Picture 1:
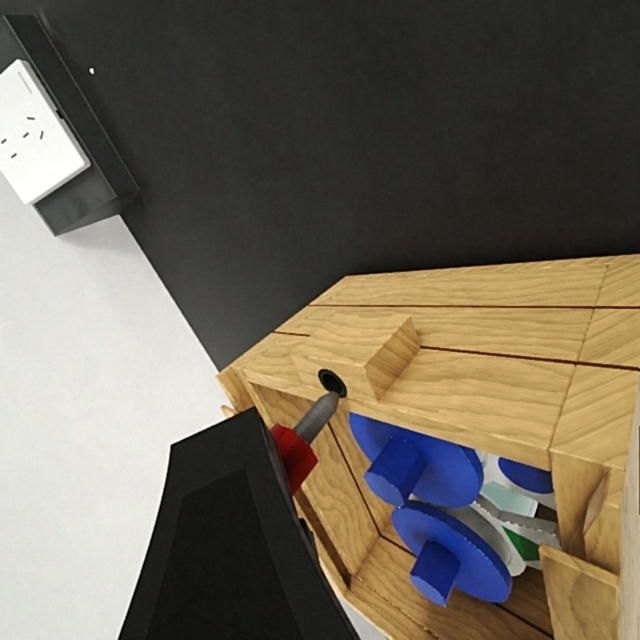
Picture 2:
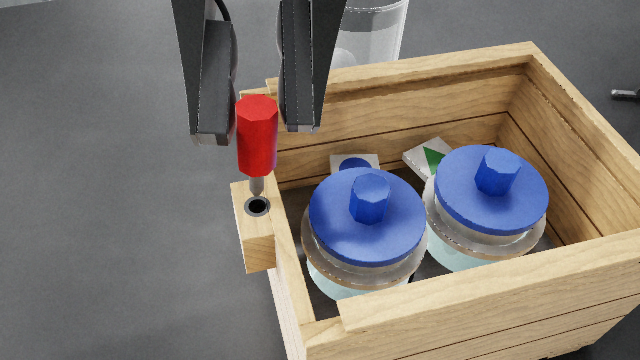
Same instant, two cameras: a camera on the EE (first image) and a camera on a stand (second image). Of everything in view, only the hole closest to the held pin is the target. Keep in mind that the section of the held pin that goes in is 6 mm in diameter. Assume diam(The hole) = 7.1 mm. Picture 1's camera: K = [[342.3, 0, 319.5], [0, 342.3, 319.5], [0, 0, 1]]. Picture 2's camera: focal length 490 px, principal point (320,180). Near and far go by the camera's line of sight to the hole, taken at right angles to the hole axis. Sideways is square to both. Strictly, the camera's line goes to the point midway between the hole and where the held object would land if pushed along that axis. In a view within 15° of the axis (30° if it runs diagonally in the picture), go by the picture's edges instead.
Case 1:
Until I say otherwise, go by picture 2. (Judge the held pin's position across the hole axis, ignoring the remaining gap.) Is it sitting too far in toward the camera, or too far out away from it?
Too far out away from it

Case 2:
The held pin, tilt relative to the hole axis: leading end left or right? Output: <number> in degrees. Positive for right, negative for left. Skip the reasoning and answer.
-4

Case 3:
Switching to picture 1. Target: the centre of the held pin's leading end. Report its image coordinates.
(335,394)

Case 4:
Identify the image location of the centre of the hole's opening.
(332,383)

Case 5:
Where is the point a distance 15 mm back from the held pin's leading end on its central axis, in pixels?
(302,434)

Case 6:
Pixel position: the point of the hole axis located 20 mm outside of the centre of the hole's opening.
(286,431)

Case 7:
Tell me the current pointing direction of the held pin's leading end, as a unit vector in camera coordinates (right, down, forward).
[0.59, -0.58, 0.56]

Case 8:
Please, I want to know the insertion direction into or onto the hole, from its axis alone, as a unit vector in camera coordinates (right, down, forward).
[0.63, -0.52, 0.58]

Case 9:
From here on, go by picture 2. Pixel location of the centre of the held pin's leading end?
(256,194)

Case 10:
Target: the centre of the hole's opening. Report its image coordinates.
(257,206)

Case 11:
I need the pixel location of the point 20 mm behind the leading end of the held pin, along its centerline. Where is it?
(256,160)

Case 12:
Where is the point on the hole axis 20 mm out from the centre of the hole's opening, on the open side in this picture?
(253,174)

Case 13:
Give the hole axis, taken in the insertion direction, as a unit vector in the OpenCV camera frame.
[-0.03, 0.65, 0.76]

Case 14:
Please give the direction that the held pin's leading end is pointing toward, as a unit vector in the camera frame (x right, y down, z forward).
[-0.10, 0.67, 0.74]

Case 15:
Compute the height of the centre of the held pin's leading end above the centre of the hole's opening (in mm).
3.1

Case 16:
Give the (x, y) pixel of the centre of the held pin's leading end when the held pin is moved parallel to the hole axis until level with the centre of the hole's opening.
(257,199)

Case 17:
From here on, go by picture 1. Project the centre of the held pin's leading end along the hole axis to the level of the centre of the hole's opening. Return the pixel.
(342,387)
